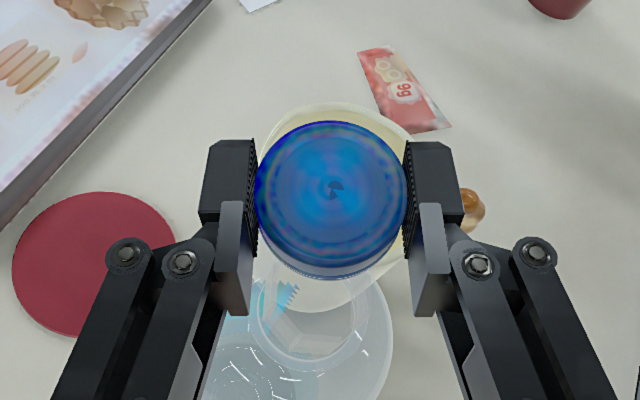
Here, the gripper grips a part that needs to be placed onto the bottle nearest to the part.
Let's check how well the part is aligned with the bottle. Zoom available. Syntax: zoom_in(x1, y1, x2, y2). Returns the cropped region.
zoom_in(200, 30, 570, 400)
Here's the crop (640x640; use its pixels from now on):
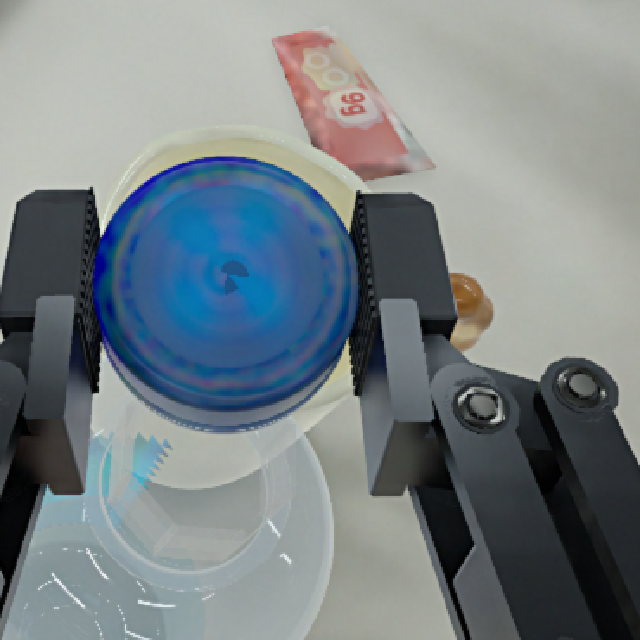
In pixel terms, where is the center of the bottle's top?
[211, 449]
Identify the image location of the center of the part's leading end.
[222, 314]
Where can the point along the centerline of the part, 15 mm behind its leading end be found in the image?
[226, 279]
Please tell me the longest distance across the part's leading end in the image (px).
241 px
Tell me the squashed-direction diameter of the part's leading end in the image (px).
231 px
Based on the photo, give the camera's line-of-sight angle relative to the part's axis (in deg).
16°
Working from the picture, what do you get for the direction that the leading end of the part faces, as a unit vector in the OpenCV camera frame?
[-0.01, 0.29, 0.96]
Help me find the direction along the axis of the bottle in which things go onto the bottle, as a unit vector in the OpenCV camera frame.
[-0.23, 0.45, 0.87]
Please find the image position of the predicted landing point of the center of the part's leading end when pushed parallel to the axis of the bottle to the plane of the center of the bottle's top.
[197, 359]
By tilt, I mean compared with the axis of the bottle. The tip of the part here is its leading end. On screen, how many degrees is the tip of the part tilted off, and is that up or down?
10°, up
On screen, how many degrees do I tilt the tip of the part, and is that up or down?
10°, down
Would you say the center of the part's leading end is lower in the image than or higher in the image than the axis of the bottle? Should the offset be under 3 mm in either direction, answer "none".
Higher
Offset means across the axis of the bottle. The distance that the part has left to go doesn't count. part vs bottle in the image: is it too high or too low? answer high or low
high
